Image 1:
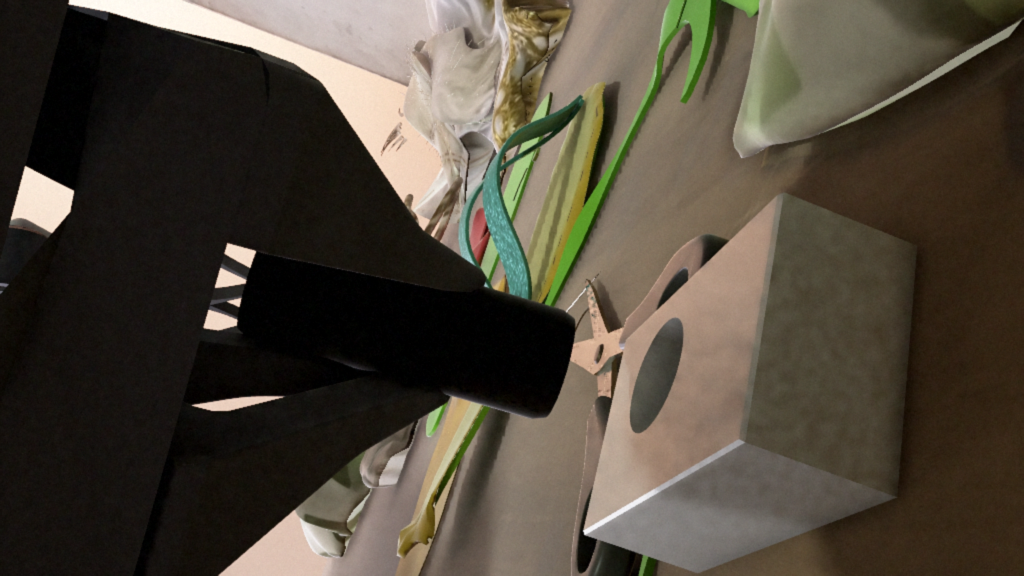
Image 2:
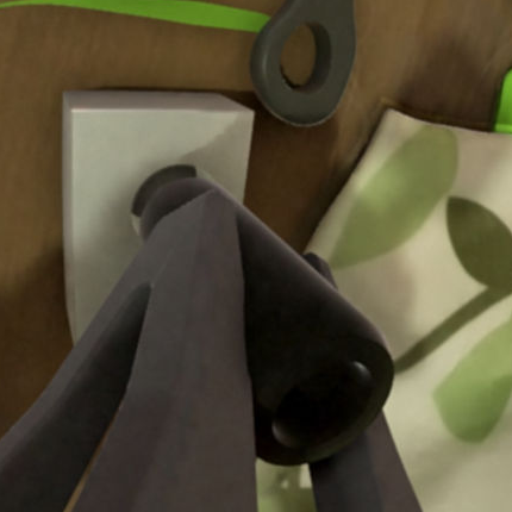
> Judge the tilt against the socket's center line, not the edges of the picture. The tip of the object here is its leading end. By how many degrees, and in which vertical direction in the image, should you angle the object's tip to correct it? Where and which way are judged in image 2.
3.7° up
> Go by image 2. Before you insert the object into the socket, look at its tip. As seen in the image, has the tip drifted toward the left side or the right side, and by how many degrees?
The right side, 2.1 degrees
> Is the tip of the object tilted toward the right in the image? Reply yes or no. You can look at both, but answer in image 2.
yes
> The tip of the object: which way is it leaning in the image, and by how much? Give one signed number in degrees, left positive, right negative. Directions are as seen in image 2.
-2.1°
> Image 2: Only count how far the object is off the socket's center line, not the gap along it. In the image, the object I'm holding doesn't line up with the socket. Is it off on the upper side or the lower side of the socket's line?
upper
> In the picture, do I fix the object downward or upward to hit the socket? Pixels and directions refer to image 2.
Fix it downward in the picture.
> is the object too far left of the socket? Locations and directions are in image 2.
yes
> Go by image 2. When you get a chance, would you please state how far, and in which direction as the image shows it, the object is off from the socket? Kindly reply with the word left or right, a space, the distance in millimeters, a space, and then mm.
left 2.8 mm
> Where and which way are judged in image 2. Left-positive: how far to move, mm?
-2.8 mm
